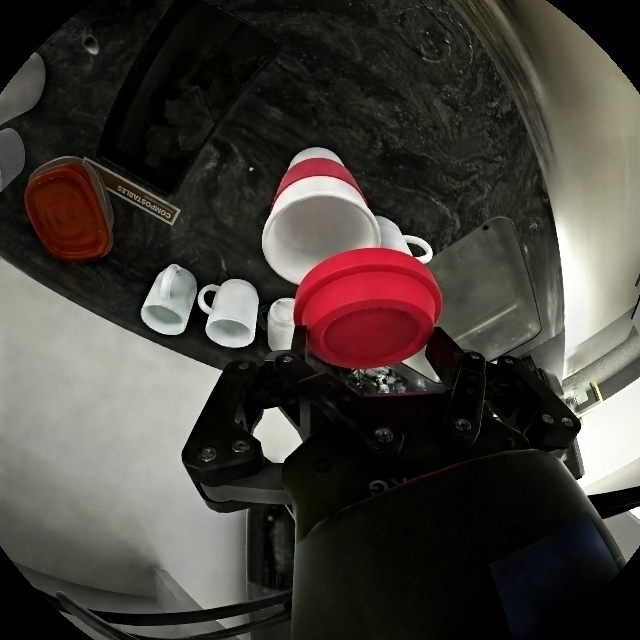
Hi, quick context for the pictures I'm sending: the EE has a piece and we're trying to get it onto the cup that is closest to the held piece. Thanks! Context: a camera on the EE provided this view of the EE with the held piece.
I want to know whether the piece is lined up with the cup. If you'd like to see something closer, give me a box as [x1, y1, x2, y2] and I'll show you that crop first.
[170, 100, 440, 370]
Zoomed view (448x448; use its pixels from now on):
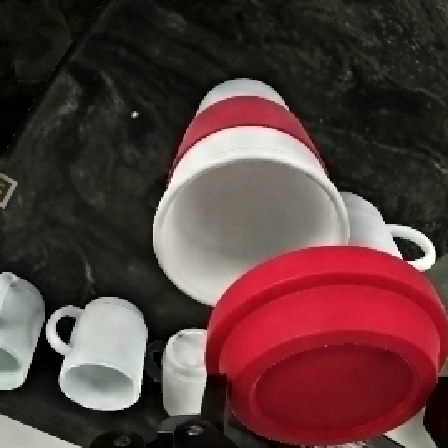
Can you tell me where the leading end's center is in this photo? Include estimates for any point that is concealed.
(326, 337)
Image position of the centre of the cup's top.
(251, 244)
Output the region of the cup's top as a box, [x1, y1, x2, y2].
[152, 154, 349, 313]
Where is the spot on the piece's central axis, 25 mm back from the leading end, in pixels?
(333, 389)
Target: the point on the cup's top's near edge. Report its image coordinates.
(233, 155)
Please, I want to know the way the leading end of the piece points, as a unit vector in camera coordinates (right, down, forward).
[0.00, -0.80, 0.60]
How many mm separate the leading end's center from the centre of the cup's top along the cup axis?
47.5 mm
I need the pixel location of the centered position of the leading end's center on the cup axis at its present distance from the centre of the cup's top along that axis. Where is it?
(257, 318)
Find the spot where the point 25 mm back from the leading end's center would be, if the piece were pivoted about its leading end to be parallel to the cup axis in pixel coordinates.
(336, 388)
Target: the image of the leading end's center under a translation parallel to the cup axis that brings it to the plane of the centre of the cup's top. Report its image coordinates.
(310, 262)
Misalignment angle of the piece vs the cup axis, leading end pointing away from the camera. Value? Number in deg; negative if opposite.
-1
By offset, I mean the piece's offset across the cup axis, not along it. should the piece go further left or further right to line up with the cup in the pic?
further left
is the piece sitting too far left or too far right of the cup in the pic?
too far right
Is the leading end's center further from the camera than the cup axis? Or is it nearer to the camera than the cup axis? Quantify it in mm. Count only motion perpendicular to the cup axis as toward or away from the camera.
further, 15.9 mm
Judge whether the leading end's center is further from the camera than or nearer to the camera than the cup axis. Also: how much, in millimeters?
further, 15.9 mm
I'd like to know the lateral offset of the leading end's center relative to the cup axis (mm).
30.2 mm
